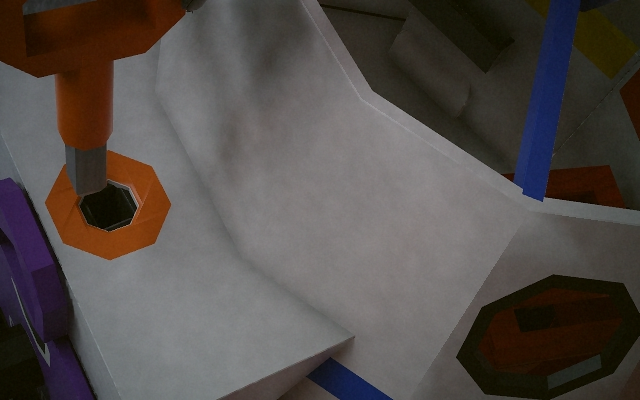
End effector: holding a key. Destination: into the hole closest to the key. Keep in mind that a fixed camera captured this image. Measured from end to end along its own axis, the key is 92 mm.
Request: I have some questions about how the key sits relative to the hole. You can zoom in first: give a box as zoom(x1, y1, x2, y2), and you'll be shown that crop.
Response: zoom(0, 70, 220, 290)
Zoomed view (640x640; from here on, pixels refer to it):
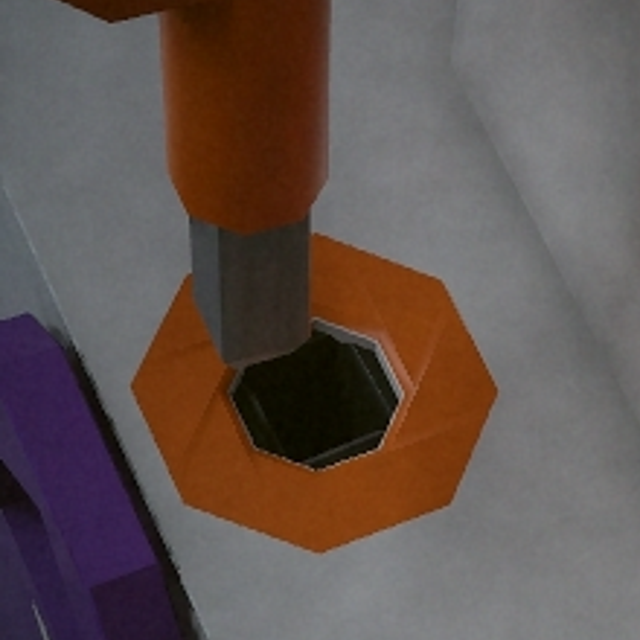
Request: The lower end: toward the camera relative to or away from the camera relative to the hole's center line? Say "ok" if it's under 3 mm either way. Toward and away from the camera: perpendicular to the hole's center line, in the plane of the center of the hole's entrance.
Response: Toward
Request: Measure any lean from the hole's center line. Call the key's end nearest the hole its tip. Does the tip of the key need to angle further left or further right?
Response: Further left
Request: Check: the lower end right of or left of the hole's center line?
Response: Left
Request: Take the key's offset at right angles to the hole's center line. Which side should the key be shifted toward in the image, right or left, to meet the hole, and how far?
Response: Right, 6.3 mm
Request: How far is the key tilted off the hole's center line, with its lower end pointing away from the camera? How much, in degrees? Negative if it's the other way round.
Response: -9
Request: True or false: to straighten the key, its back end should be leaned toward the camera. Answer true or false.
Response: true
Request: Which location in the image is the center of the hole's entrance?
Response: x=317, y=388
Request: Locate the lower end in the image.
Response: x=252, y=338
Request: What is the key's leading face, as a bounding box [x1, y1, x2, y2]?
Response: [201, 299, 302, 377]
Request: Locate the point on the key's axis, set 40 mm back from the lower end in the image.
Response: x=245, y=26
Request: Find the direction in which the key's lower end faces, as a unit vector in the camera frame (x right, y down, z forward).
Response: [-0.18, 0.60, 0.78]
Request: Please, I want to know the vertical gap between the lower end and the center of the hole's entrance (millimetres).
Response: 18.2 mm
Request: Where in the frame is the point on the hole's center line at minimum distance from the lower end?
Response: x=327, y=297
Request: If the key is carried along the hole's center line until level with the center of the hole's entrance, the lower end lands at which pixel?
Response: x=246, y=428
